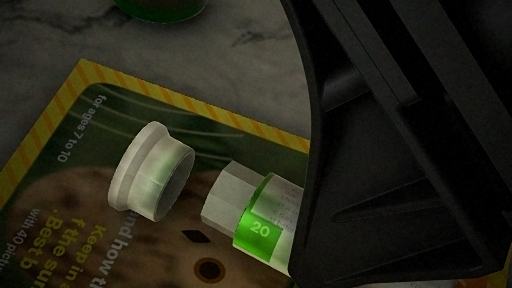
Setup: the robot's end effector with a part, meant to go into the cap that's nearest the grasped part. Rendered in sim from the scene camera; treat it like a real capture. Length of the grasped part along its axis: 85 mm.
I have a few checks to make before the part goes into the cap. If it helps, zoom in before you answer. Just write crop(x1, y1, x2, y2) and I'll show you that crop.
crop(140, 60, 360, 280)
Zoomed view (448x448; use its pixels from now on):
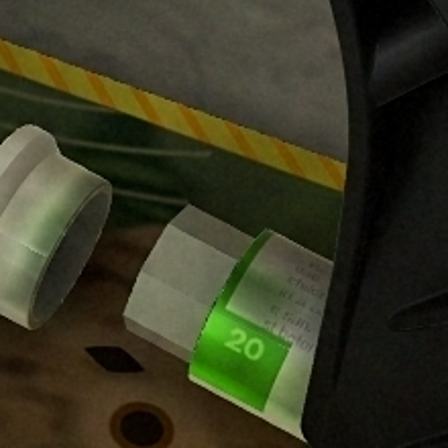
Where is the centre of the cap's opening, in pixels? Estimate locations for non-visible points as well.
(71, 256)
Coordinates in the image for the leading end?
(157, 266)
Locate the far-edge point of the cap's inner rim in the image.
(84, 262)
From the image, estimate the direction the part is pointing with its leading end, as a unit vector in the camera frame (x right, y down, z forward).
[-0.88, -0.45, 0.18]
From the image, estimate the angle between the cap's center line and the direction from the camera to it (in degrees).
77.6 degrees
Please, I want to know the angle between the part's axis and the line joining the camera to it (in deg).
79.1 degrees
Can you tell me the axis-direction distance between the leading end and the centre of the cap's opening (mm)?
14.6 mm
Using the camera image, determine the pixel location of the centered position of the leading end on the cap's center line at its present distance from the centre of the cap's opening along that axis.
(144, 295)
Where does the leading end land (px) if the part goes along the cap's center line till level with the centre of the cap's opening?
(83, 227)
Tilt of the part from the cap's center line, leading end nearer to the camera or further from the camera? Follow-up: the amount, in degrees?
further, 0.9 degrees
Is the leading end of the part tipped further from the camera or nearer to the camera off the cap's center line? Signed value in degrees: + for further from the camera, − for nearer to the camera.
0.9
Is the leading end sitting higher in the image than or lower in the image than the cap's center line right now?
higher
